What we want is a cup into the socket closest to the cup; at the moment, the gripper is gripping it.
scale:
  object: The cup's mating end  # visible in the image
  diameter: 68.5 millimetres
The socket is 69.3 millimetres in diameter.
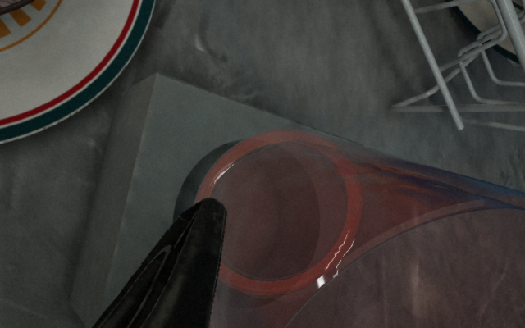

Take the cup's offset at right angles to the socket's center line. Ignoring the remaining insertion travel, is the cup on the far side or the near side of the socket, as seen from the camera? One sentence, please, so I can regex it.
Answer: It is on the near side.
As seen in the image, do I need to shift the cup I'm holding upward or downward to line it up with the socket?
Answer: downward
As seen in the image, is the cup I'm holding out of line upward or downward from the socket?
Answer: upward
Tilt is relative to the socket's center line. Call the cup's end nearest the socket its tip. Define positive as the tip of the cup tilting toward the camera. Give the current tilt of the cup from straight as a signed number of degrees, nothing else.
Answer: -11
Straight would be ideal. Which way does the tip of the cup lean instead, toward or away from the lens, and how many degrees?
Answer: Away from the lens, 11°
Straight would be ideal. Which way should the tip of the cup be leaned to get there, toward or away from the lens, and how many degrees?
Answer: Toward the lens, 11°
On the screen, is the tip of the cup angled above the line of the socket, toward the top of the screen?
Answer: Yes
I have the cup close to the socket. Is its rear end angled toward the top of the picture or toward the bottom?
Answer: Bottom
